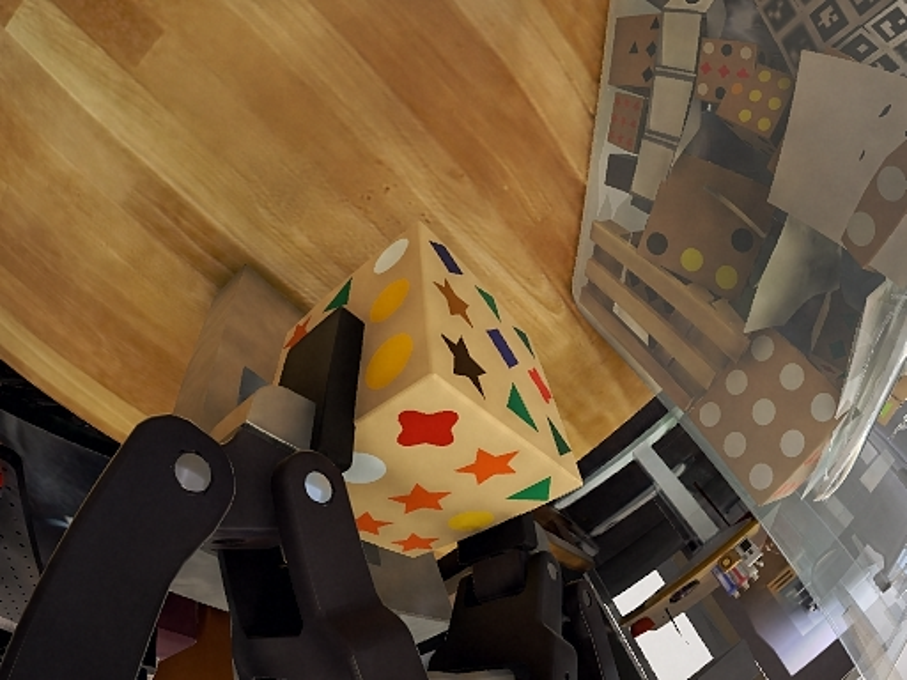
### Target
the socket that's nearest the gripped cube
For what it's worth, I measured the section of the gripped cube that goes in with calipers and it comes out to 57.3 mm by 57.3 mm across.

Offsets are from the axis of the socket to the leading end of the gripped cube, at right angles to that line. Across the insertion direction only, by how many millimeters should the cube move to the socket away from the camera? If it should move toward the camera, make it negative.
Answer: +12 mm
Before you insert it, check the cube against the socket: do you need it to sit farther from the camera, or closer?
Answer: Farther
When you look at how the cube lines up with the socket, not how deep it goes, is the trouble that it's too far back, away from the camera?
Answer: No
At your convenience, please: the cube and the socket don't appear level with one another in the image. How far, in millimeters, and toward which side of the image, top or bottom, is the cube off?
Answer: Toward the bottom, 2 mm
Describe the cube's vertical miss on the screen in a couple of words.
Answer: Too far down
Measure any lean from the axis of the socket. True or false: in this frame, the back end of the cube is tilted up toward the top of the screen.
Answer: False
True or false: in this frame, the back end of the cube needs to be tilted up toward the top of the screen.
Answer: True
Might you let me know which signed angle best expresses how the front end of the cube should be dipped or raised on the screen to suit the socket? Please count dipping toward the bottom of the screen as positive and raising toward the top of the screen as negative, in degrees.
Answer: +4.3°
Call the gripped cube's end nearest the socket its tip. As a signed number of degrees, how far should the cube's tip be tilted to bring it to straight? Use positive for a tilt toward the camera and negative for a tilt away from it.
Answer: +13.6°
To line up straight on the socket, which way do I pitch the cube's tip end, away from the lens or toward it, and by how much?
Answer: Toward the lens, 13.6°
